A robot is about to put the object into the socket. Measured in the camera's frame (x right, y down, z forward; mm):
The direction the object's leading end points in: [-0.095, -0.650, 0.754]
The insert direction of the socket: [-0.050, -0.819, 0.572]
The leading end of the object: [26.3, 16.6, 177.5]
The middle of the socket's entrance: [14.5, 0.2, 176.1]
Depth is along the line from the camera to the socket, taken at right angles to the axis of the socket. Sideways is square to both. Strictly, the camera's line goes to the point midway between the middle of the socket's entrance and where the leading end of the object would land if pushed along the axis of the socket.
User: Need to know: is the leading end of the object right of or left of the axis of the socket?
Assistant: Right
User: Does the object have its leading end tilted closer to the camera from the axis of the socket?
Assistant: No
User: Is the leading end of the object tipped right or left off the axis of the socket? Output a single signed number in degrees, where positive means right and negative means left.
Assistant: -5
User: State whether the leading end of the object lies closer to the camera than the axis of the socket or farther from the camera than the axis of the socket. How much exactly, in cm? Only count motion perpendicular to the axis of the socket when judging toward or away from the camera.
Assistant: 1.22 cm farther
